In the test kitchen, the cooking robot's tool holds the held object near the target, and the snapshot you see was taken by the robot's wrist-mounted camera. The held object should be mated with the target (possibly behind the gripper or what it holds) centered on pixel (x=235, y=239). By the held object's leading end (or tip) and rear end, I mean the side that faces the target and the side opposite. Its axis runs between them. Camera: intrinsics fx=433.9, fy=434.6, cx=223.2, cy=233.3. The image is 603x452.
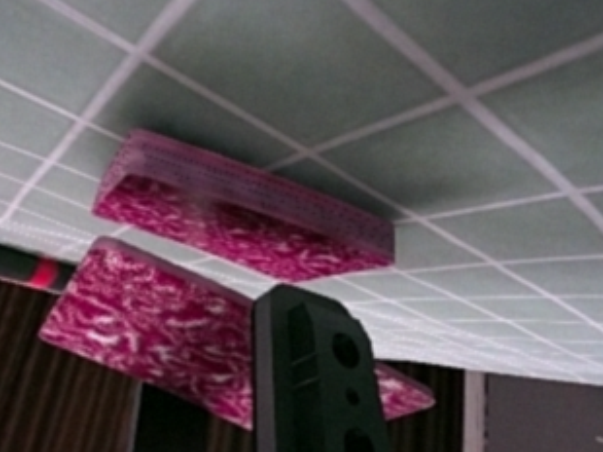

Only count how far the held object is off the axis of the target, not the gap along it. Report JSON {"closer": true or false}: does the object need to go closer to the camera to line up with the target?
{"closer": false}
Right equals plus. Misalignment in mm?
4.1 mm
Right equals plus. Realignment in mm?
-4.1 mm
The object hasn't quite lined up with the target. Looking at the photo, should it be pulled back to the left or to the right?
It should be pulled back to the left.
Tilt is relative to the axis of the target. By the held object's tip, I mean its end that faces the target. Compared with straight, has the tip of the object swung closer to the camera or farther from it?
farther
